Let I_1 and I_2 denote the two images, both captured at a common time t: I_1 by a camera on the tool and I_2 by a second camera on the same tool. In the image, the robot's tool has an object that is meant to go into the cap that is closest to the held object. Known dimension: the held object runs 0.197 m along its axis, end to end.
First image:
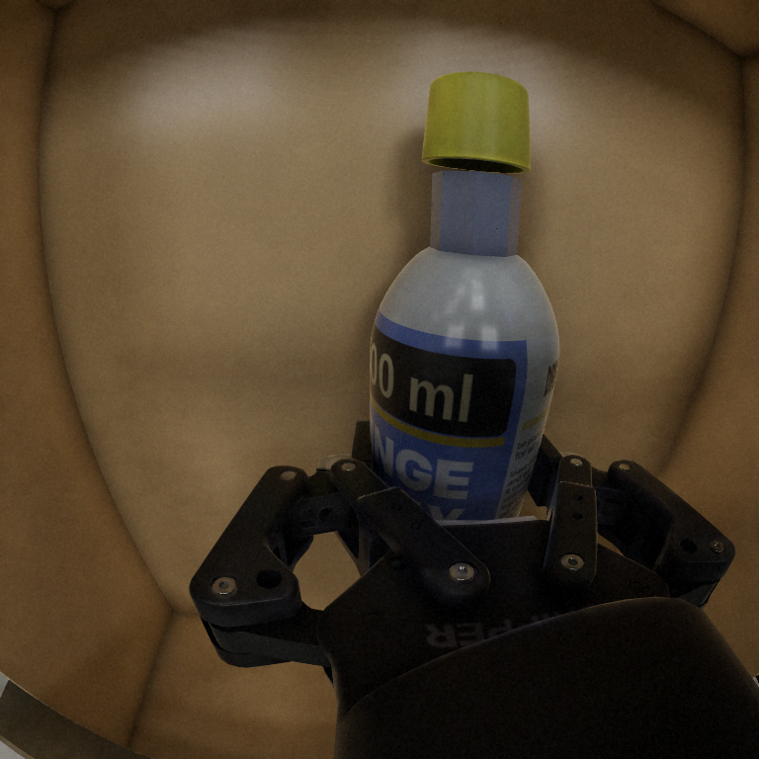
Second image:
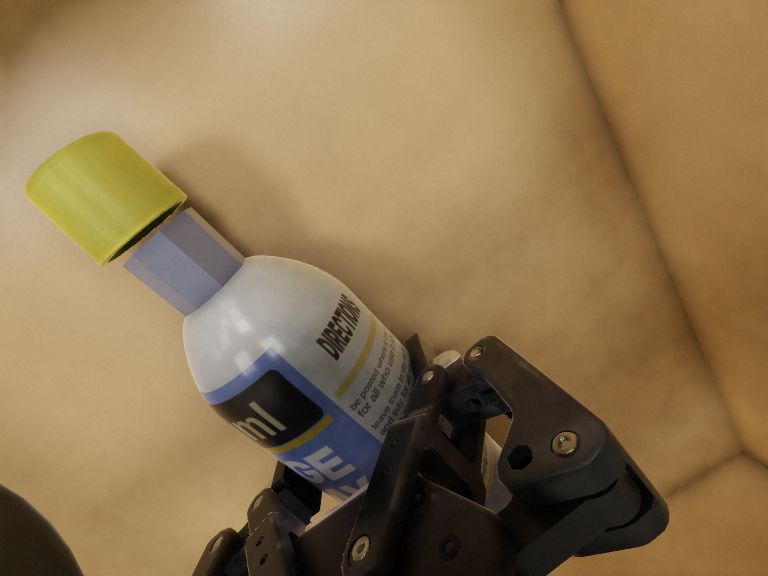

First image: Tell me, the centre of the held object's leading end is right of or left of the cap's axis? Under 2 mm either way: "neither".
neither
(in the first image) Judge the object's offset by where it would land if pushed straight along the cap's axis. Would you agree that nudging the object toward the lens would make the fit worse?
No
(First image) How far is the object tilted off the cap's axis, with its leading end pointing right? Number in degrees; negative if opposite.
-1
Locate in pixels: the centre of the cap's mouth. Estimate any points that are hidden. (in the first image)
(475, 165)
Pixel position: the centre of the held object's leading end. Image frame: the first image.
(476, 175)
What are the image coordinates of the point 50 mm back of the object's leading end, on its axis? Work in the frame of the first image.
(467, 325)
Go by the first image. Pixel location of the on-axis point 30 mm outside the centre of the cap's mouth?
(469, 258)
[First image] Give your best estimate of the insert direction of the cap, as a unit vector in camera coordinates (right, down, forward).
[0.03, -0.90, -0.44]
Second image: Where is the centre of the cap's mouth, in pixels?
(146, 230)
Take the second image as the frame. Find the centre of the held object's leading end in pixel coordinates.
(158, 235)
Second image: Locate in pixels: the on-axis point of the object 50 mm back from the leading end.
(269, 333)
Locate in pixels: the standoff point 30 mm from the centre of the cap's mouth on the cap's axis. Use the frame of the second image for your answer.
(218, 295)
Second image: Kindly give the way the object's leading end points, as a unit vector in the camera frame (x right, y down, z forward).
[-0.62, -0.69, -0.38]
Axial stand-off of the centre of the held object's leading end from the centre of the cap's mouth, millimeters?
3.1 mm
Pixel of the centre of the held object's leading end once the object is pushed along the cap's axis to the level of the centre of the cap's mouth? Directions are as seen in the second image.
(150, 228)
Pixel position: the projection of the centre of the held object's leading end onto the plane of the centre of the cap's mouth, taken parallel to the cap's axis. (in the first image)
(477, 166)
